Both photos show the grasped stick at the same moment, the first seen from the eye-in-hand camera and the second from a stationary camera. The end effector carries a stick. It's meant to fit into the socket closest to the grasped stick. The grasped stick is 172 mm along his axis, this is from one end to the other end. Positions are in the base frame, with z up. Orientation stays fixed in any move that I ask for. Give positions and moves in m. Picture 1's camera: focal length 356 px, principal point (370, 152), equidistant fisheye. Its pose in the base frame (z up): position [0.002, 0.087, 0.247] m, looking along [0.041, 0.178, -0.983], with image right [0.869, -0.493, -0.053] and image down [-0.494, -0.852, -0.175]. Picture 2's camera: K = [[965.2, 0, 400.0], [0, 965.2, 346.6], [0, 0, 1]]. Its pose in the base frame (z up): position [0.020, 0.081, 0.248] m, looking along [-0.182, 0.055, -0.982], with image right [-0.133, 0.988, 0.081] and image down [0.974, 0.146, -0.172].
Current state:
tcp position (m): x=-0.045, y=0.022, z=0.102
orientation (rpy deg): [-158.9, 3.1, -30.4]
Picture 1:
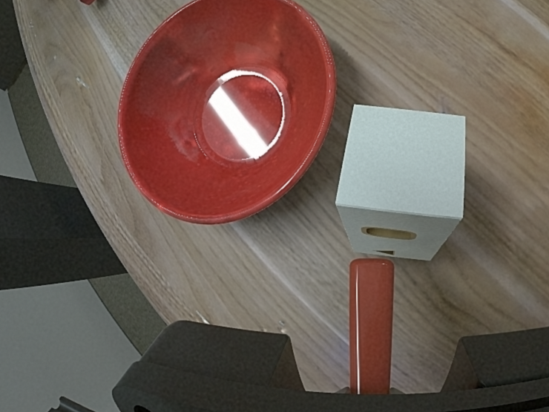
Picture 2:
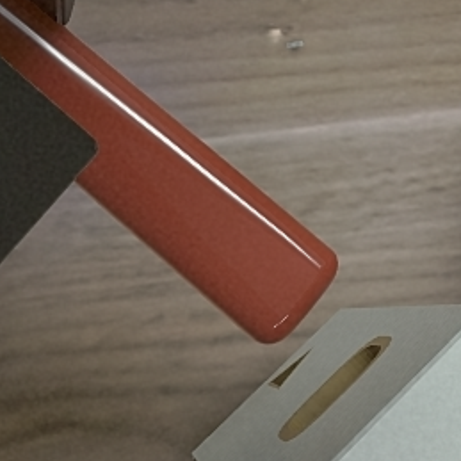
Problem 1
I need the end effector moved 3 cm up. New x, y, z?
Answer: x=-0.045, y=0.022, z=0.132
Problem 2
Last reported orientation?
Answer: [-158.9, 3.1, -30.4]
